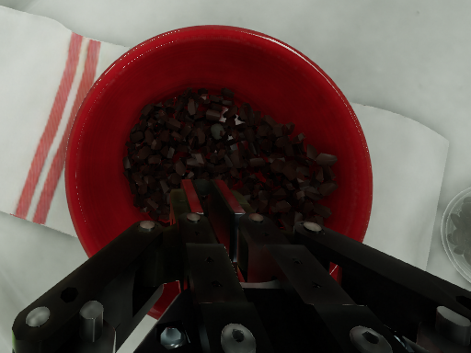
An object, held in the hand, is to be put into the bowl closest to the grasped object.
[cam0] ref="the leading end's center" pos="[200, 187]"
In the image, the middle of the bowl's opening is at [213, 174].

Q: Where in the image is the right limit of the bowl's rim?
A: [363, 176]
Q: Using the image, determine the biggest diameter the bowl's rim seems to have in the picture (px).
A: 296 px
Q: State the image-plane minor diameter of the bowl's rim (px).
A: 280 px
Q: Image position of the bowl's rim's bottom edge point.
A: [218, 328]
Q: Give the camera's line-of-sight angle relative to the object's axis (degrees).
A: 11 degrees
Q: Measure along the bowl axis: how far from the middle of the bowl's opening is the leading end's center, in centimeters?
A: Hard to tell when looking along the axis: roughly 0 to 1.1 cm. A side view would help.
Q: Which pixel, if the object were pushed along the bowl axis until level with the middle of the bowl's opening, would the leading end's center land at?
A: [200, 186]
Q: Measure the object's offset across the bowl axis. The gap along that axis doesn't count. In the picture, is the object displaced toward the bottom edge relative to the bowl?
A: Yes
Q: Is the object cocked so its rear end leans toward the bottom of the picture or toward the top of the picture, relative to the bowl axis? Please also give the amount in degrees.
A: Can't tell exactly from this view: probably between 31 degrees up and 1 degree up. A closer look or another angle would help.
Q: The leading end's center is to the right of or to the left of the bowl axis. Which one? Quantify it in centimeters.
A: left, 0.7 cm
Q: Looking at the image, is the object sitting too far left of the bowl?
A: Yes
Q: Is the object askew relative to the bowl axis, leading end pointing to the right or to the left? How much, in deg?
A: Can't tell exactly from this view: somewhere between 8 degrees left and 23 degrees right. I'd look again from closer, or from another side.
